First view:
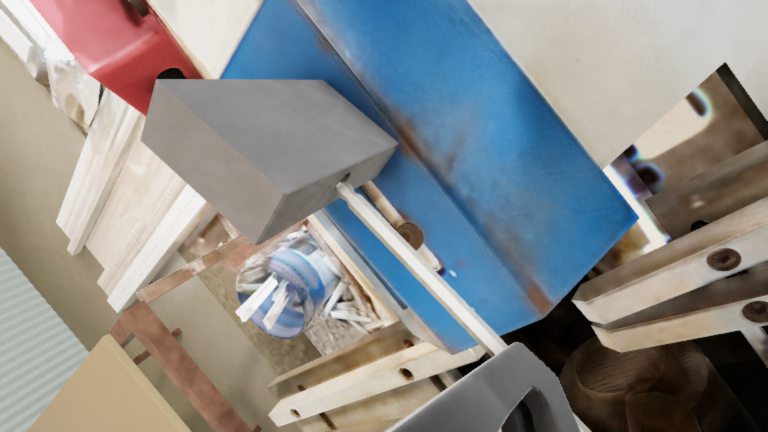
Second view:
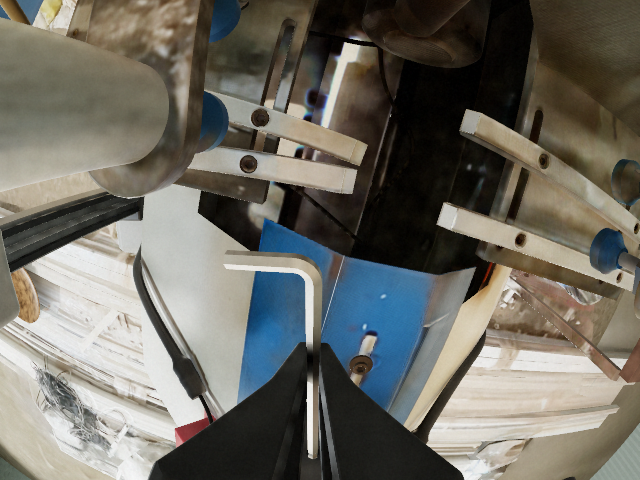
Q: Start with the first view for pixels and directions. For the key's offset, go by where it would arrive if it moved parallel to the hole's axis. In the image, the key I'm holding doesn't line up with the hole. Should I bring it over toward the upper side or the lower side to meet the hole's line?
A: upper
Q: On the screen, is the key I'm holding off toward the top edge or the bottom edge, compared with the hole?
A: bottom
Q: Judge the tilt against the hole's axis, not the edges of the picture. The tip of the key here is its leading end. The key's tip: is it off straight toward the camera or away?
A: Away, by 7°.
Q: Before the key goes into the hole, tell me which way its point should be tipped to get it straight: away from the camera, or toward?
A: Toward
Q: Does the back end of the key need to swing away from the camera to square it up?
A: Yes
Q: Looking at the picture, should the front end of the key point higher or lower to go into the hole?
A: lower
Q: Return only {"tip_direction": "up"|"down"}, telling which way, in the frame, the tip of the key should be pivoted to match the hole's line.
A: {"tip_direction": "down"}
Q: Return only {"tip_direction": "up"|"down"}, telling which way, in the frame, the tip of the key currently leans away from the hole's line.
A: {"tip_direction": "up"}
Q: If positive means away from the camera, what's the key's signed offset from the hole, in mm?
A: -2.8 mm
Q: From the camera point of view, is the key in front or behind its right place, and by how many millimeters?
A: In front, 2.8 mm
